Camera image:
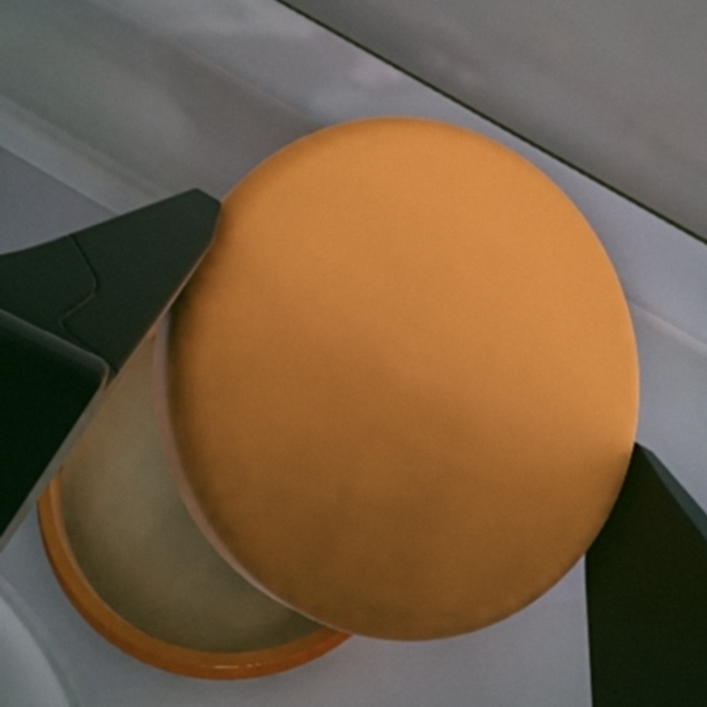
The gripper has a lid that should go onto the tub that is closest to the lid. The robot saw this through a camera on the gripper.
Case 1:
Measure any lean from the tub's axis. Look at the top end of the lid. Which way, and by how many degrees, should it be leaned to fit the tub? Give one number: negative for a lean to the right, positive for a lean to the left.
+16°
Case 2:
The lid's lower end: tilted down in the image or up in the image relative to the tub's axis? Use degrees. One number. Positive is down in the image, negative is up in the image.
-12
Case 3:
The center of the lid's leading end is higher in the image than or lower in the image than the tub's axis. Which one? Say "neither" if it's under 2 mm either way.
Higher
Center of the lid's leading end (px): (402, 371)
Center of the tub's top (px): (242, 457)
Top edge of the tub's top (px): (257, 280)
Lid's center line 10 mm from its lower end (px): (433, 366)
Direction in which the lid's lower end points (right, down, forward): [-0.45, 0.16, 0.88]
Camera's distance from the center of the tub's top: 15.6 cm
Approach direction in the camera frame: [-0.19, 0.40, 0.90]
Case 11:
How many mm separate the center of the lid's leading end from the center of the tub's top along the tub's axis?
Unclear from nearly end-on: about 17 to 34 mm. A side view would settle it.
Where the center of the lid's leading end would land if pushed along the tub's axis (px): (373, 424)
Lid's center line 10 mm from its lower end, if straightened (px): (414, 349)
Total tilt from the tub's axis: 21°
